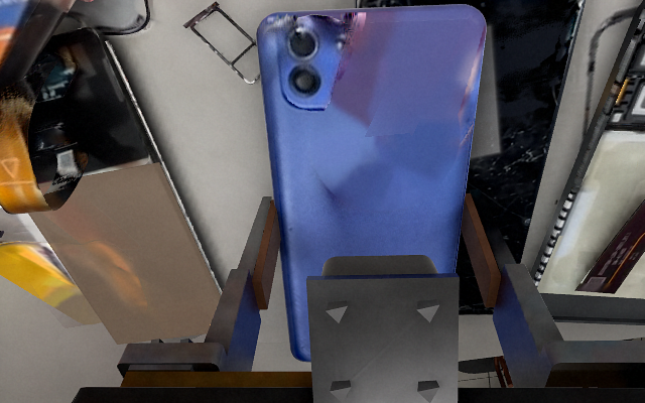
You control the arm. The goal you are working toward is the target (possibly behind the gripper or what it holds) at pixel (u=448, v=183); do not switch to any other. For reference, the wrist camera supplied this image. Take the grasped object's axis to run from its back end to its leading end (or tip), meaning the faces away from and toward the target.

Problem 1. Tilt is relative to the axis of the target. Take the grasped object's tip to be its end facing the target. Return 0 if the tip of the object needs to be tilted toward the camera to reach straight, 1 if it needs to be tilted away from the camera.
0

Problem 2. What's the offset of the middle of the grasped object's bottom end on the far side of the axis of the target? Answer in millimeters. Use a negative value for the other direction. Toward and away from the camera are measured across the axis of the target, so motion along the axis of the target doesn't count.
2.1

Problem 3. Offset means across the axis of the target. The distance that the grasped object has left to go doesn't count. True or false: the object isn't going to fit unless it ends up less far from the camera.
True

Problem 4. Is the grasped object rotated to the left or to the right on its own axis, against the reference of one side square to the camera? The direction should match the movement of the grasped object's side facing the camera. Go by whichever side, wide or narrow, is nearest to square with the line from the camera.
Right

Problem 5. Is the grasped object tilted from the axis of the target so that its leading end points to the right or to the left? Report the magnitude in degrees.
Left, 1°
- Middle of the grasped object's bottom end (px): (367, 215)
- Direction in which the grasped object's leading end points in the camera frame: [0.04, -0.50, 0.87]
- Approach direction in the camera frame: [0.03, -0.55, 0.83]
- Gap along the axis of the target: 7.5 mm
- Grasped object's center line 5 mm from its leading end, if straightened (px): (367, 222)
